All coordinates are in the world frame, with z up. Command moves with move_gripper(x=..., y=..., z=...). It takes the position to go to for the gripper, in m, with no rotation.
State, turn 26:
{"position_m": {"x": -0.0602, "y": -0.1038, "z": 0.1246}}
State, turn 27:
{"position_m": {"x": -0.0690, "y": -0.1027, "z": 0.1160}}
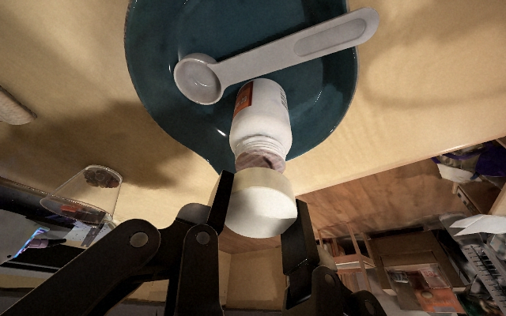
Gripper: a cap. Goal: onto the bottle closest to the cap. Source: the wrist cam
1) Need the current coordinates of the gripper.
{"x": -0.0690, "y": -0.1027, "z": 0.1160}

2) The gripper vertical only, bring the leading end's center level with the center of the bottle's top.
move_gripper(x=-0.0690, y=-0.1027, z=0.0944)

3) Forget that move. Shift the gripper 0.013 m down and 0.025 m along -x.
move_gripper(x=-0.0940, y=-0.1027, z=0.1030)

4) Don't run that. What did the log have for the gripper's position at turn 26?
{"x": -0.0602, "y": -0.1038, "z": 0.1246}
